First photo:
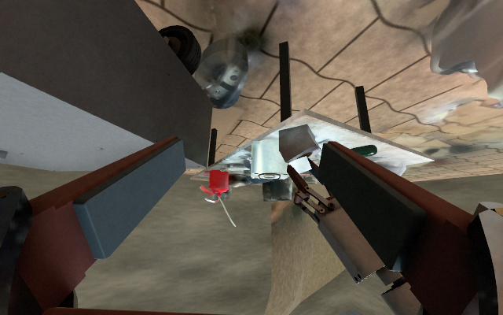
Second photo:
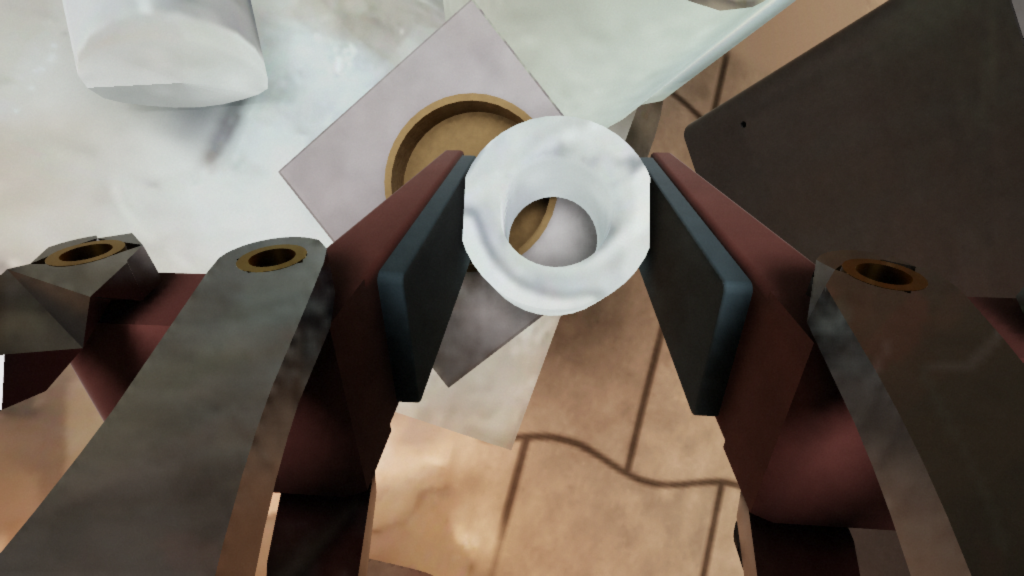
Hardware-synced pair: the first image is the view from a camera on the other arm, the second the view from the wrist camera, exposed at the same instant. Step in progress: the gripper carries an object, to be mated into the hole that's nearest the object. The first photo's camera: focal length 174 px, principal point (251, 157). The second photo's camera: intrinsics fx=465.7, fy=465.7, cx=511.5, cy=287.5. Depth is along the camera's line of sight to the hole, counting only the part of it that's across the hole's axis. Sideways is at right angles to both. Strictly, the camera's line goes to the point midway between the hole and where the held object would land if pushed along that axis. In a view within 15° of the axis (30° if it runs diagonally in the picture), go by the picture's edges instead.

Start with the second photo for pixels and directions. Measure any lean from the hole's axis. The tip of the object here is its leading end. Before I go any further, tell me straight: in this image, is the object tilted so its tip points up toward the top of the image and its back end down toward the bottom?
No

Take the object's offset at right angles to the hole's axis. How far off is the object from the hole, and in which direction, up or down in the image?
14.5 mm down

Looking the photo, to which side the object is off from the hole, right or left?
Right

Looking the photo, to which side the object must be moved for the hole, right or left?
Left
